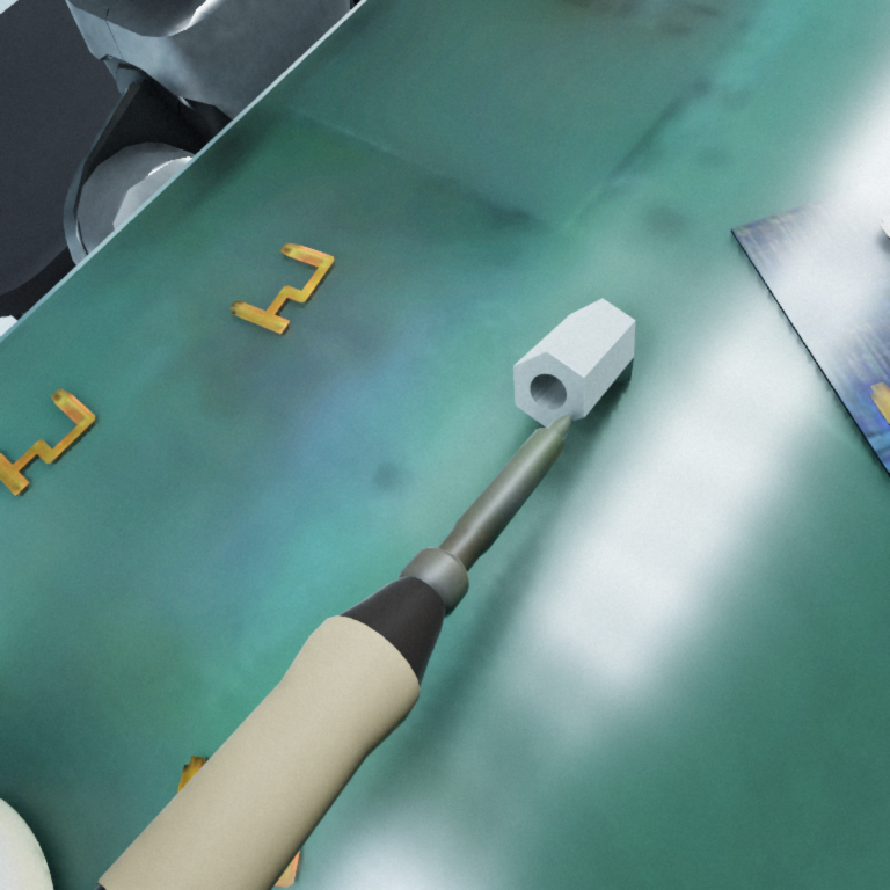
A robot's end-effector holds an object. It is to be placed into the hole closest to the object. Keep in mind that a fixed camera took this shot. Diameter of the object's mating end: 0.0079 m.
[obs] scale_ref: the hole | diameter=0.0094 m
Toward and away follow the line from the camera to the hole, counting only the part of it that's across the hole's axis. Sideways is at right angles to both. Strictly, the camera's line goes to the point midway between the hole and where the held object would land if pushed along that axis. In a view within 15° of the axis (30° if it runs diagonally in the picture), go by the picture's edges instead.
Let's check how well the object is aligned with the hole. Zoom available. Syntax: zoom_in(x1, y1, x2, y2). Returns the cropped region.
zoom_in(500, 350, 640, 490)
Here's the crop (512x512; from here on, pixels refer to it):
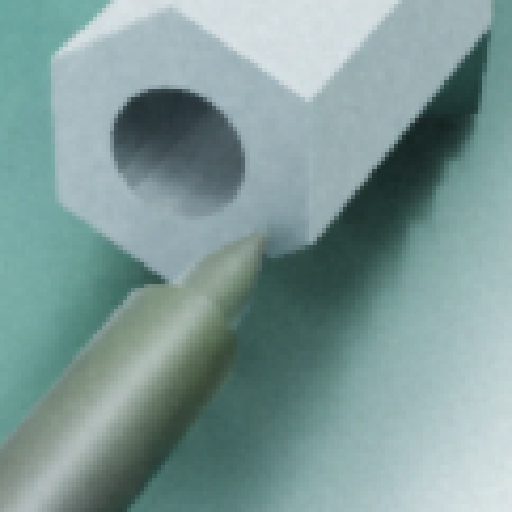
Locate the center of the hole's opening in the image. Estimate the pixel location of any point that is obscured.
(177, 153)
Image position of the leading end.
(259, 238)
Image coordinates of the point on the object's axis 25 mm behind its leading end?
(80, 458)
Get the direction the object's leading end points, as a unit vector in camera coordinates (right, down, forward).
[0.53, -0.54, 0.65]
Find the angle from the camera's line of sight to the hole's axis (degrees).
35 deg
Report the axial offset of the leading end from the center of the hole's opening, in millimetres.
3 mm
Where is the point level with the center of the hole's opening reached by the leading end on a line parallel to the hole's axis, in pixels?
(274, 220)
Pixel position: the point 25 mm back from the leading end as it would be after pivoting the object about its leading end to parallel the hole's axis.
(93, 434)
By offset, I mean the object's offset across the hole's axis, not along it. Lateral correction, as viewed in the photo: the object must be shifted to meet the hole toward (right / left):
Left
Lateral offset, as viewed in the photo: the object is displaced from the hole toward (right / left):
Right
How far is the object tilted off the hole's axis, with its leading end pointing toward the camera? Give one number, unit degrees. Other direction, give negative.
5
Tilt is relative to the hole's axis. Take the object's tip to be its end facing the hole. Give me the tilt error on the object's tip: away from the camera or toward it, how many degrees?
Toward the camera, 5°
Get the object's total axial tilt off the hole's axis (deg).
5 deg
